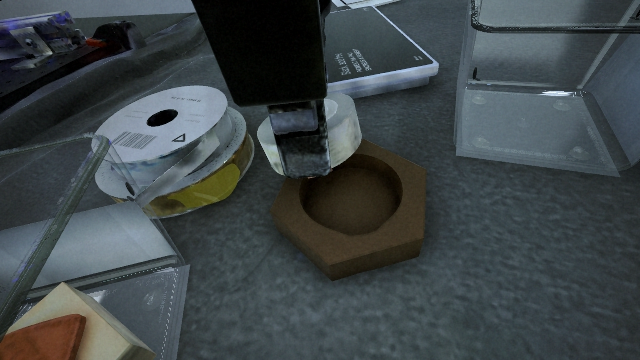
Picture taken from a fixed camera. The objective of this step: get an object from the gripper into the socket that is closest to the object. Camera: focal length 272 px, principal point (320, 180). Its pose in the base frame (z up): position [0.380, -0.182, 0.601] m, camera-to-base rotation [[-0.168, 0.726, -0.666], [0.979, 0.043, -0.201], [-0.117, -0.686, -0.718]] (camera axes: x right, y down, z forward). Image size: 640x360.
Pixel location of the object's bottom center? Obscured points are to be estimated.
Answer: (315, 147)

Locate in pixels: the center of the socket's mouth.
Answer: (349, 189)

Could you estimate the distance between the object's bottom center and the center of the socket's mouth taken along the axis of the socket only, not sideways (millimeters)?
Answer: 10.5

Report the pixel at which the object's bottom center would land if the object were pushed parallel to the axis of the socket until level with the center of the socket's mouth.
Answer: (317, 161)

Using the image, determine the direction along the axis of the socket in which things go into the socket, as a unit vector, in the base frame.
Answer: [0.00, 0.00, -1.00]

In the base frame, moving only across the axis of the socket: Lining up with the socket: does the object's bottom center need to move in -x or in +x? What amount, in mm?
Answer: 20.4 mm +x

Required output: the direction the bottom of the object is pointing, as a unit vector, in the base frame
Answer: [0.11, 0.20, -0.97]

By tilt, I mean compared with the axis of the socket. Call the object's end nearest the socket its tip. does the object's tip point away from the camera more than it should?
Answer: no

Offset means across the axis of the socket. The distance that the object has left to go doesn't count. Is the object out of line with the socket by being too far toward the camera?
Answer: No

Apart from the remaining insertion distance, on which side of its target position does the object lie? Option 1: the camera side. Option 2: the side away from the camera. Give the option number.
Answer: 2
